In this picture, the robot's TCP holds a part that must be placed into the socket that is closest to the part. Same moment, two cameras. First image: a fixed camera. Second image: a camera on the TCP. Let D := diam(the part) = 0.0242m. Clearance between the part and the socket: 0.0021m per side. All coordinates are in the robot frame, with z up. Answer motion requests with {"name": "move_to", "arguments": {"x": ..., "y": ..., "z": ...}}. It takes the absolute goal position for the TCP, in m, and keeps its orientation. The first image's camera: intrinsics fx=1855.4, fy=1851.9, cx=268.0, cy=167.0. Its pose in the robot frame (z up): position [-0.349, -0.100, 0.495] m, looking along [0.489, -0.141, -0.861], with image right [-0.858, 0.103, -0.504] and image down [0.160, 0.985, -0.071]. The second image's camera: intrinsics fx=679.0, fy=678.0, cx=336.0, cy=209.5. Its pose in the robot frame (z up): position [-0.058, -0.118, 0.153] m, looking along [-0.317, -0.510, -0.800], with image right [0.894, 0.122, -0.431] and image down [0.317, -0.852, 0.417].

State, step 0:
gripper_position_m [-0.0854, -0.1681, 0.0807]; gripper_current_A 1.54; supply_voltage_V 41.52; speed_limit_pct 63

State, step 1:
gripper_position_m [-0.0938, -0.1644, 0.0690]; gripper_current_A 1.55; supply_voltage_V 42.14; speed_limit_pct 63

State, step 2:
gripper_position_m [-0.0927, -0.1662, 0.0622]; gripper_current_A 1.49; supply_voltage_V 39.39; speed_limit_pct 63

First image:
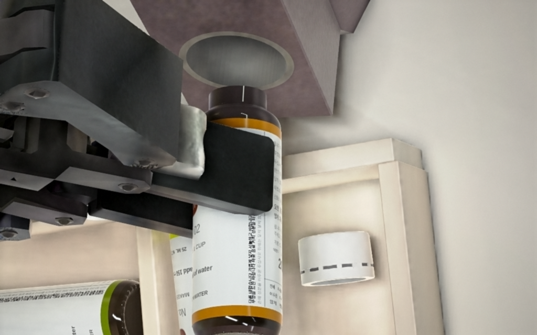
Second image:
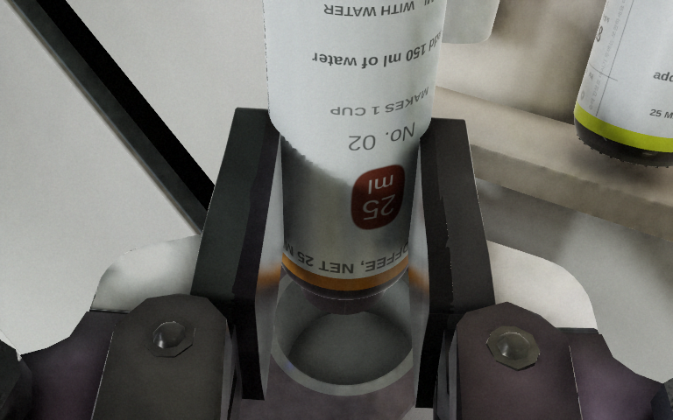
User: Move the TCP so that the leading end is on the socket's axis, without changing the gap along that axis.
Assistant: {"name": "move_to", "arguments": {"x": -0.0918, "y": -0.1667, "z": 0.0635}}
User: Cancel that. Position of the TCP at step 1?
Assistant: [-0.0938, -0.1644, 0.0690]
